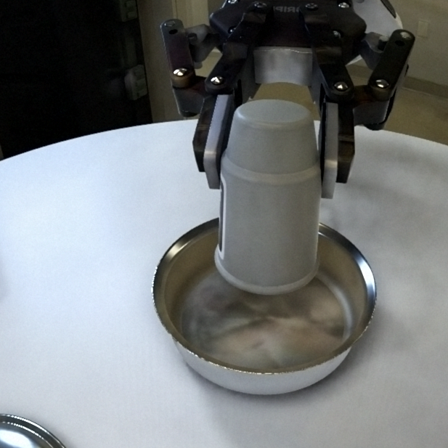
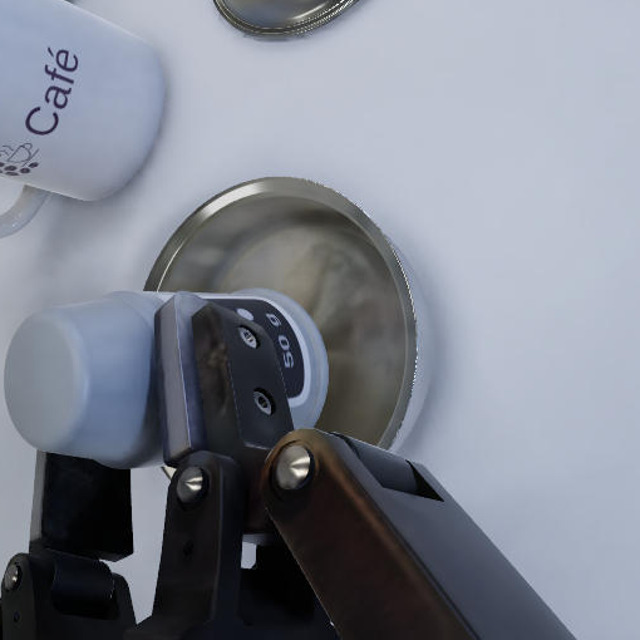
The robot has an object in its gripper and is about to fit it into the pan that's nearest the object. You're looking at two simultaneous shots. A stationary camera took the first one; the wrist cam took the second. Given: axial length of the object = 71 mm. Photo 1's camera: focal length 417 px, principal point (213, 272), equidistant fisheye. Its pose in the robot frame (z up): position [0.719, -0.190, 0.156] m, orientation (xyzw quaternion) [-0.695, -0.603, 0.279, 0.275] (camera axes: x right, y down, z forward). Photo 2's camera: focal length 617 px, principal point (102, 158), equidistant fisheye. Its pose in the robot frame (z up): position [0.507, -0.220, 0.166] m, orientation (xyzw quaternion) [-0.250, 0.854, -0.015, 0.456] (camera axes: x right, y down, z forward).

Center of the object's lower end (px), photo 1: (266, 260)
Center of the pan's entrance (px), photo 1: (265, 277)
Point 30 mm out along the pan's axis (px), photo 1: (267, 222)
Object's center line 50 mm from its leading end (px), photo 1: (272, 159)
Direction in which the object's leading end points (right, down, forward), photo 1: [0.03, 0.74, 0.67]
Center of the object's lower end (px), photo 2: (257, 374)
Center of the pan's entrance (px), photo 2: (250, 350)
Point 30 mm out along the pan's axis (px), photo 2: (175, 346)
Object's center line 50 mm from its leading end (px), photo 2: (115, 380)
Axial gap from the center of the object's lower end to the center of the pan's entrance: 2.8 mm
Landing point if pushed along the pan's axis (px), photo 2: (263, 374)
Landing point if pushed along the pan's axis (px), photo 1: (266, 265)
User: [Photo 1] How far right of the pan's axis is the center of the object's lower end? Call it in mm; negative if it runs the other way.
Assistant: 0.5
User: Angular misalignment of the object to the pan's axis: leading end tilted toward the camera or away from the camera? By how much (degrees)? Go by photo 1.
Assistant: Toward, 2°
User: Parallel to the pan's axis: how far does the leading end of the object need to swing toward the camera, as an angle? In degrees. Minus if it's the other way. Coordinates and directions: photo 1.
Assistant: -2
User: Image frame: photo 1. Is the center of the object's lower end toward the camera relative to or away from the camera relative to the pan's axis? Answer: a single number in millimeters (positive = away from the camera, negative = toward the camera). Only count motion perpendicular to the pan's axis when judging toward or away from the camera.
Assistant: 7.9
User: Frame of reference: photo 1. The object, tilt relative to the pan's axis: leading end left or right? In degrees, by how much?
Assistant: Left, 1°
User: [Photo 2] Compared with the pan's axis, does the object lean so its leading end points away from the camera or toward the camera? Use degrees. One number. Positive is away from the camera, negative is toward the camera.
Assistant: 0
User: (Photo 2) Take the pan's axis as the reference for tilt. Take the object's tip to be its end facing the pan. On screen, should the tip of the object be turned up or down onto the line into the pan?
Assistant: down
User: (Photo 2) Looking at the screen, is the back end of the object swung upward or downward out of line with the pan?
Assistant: downward
